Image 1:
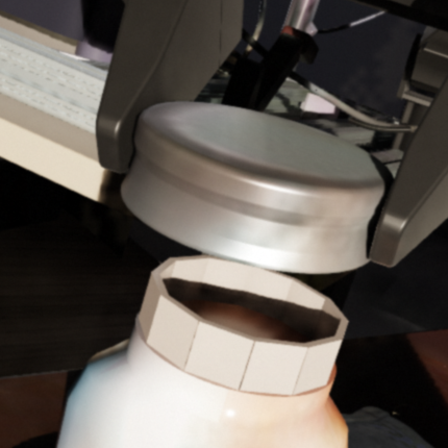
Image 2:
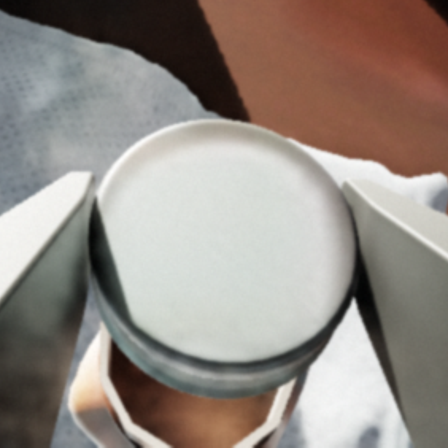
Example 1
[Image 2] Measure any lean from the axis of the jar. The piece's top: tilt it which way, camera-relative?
Toward the camera.

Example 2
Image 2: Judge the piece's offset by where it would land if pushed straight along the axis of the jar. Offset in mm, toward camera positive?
-9.7 mm

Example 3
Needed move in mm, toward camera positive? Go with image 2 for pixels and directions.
9.7 mm
